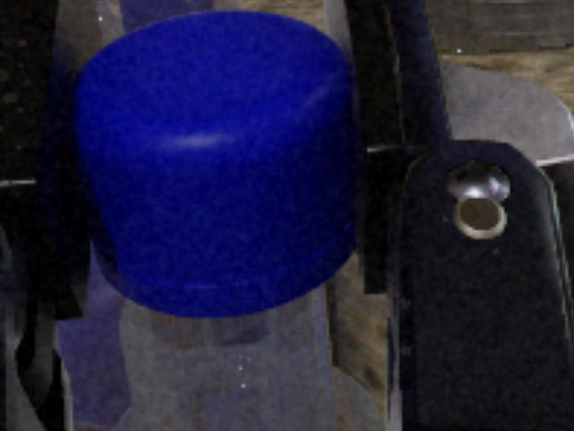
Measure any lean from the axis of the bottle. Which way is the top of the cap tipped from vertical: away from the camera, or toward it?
toward
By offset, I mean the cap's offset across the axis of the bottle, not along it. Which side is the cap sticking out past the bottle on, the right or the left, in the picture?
right
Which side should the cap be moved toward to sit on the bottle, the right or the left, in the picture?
left
